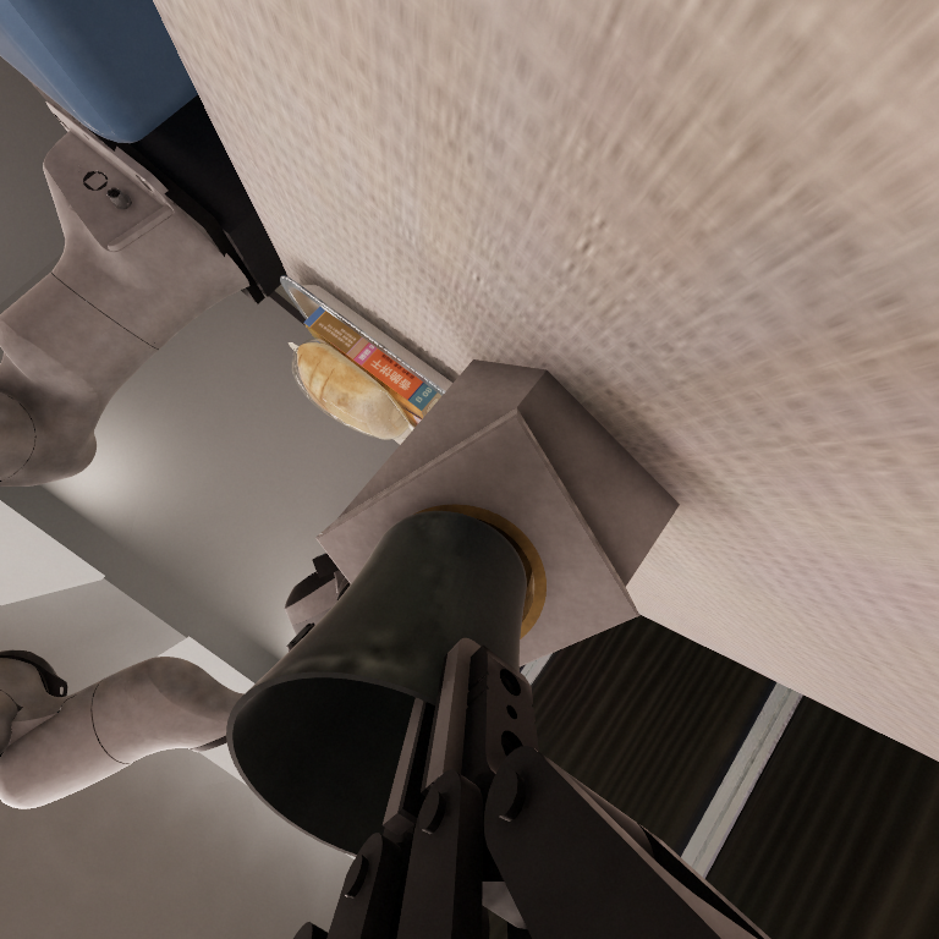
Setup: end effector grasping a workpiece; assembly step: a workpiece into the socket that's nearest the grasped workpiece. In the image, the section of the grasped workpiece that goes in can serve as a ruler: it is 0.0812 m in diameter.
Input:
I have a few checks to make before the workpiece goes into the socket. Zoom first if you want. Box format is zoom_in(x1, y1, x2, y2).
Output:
zoom_in(230, 360, 710, 840)
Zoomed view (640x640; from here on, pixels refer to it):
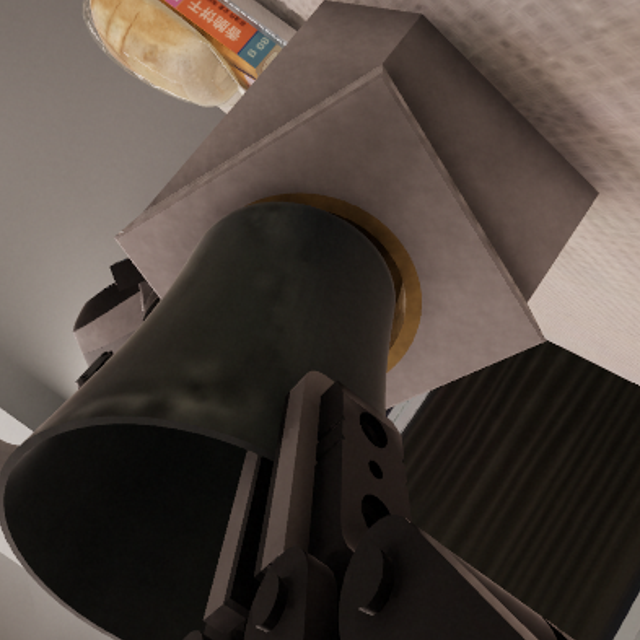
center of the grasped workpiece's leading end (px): (291, 289)
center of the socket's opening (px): (305, 300)
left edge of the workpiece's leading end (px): (194, 260)
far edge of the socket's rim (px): (283, 378)
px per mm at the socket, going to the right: 2.4
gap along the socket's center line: 8 mm
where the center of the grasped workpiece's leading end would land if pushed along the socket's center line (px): (294, 279)
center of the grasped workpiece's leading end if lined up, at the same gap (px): (302, 311)

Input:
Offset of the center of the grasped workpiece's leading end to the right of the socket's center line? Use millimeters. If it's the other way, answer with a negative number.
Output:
-7

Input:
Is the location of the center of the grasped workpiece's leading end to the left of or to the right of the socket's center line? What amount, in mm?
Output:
left, 7 mm

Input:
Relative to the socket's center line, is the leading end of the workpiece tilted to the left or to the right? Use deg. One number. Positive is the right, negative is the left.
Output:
1

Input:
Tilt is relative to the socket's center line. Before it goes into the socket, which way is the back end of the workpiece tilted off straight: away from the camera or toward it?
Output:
The back end is tilted 8° away from the camera.

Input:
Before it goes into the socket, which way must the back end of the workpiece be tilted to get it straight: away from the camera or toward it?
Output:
The back end must be tilted 8° toward the camera.

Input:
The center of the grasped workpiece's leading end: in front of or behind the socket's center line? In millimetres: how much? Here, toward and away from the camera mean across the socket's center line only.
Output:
in front, 8 mm

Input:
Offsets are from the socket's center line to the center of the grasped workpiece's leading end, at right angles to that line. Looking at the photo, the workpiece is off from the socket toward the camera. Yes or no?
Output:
Yes
